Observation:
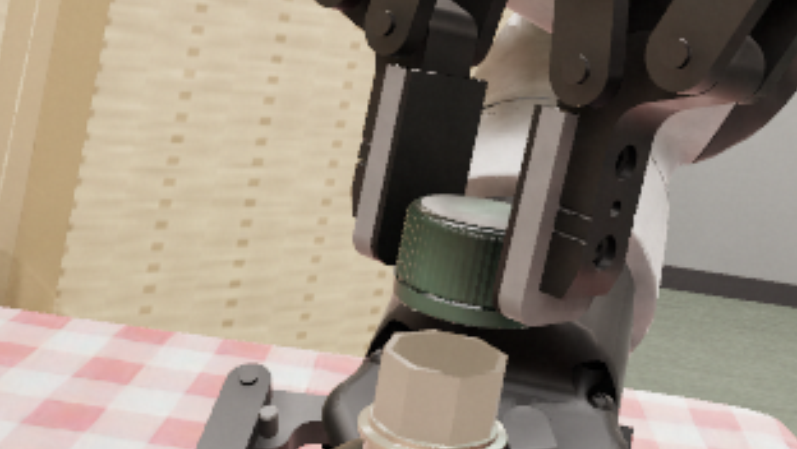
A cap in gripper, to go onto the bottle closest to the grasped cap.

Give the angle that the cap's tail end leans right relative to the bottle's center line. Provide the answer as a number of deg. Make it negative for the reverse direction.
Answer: 1
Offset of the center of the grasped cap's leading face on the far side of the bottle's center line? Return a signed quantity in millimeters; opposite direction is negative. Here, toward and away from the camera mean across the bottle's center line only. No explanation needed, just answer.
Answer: -3.3
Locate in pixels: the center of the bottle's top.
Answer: x=446, y=352
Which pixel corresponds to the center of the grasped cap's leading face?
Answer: x=470, y=302
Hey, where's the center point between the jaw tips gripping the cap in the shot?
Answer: x=475, y=250
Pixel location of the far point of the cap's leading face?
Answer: x=473, y=281
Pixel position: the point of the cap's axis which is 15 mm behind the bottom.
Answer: x=485, y=225
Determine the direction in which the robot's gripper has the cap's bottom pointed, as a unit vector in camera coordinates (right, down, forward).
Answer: [-0.19, 0.98, 0.07]
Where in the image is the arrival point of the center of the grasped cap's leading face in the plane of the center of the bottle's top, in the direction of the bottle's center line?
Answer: x=460, y=360
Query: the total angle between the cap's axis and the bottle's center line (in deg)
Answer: 2°
